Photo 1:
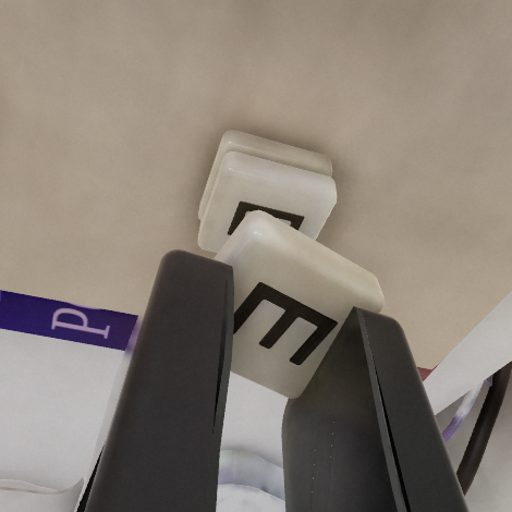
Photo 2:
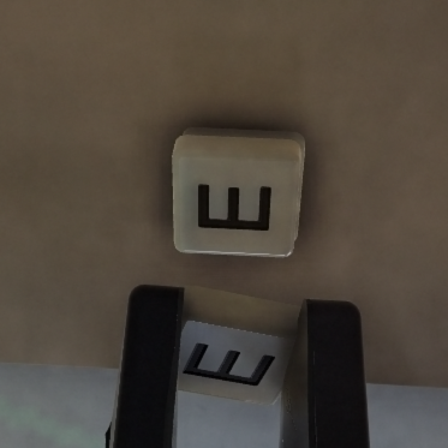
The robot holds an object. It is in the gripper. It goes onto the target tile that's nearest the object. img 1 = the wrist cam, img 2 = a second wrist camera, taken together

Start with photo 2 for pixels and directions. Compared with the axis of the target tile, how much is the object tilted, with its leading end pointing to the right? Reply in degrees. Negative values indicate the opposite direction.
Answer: -3

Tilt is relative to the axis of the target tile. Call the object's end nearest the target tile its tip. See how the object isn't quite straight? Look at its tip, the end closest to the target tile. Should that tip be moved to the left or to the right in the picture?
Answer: Right

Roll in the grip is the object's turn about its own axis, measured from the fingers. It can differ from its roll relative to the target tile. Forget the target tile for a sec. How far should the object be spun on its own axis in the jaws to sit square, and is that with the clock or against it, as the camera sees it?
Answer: 12 degrees against the clock

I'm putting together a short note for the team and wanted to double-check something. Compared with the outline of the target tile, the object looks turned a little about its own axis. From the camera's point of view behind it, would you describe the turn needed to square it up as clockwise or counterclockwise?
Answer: Counterclockwise

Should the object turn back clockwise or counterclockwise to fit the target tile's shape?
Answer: counterclockwise

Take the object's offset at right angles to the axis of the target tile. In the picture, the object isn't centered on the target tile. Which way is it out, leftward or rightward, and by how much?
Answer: Rightward, 1.2 mm

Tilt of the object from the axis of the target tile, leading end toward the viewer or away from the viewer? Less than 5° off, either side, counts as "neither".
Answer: toward

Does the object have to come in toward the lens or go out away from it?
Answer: in

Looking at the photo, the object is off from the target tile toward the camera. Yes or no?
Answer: No

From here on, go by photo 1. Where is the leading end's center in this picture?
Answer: (275, 297)

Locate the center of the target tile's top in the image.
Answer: (264, 225)

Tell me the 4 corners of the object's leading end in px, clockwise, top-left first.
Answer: (253, 203), (382, 278), (293, 375), (169, 316)

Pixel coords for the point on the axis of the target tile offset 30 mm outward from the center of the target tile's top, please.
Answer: (261, 400)

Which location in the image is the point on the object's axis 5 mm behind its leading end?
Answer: (277, 324)

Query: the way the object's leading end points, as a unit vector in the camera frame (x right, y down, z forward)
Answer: [-0.06, -0.43, 0.90]

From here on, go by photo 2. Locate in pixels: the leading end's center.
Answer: (231, 334)

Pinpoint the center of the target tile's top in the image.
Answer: (234, 207)

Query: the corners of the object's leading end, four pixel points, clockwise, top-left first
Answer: (182, 281), (320, 309), (273, 380), (150, 358)

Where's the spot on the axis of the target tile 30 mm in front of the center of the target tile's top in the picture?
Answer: (222, 337)

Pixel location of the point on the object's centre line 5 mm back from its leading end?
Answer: (231, 364)

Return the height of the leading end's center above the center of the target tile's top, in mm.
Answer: 20.7

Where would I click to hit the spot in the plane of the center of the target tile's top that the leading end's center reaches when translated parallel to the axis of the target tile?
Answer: (238, 249)

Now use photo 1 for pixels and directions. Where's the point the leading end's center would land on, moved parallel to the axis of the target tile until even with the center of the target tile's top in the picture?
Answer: (275, 190)
